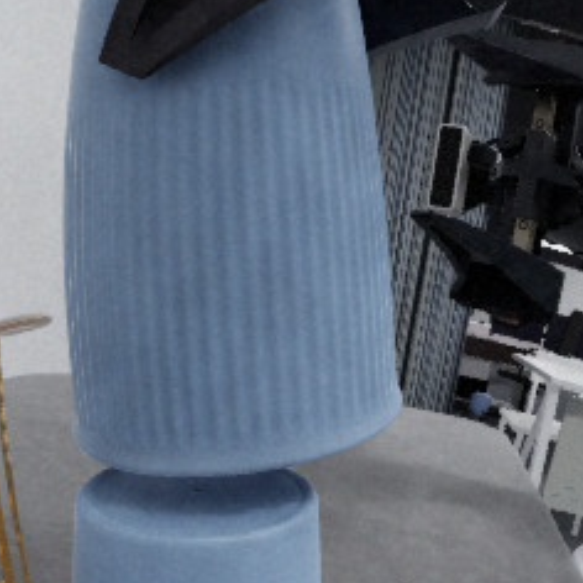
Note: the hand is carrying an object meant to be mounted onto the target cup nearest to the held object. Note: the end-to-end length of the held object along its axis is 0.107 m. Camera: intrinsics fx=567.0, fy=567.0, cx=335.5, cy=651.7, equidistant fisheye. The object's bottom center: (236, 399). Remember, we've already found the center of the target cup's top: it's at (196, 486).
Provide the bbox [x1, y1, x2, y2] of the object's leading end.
[74, 352, 400, 479]
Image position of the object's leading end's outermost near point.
(242, 477)
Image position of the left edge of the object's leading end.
(77, 420)
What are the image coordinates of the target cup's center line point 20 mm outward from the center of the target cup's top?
(199, 402)
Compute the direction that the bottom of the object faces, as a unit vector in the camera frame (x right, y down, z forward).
[-0.01, 0.68, 0.74]
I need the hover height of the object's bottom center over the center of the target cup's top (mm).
15.9
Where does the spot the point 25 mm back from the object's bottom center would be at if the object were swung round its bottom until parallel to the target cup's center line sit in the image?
(243, 304)
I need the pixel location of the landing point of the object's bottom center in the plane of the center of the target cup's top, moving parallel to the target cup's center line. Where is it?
(232, 456)
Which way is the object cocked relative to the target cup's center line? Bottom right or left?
right
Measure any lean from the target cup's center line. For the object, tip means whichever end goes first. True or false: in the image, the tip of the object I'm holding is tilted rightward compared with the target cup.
True
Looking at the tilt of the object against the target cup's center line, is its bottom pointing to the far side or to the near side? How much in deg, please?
9° to the far side
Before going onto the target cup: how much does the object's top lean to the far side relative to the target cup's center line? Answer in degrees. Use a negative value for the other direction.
-9
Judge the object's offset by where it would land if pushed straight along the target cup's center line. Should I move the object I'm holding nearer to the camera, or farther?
I should move it nearer.
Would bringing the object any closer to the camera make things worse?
No
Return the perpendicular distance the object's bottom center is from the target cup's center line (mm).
24.5
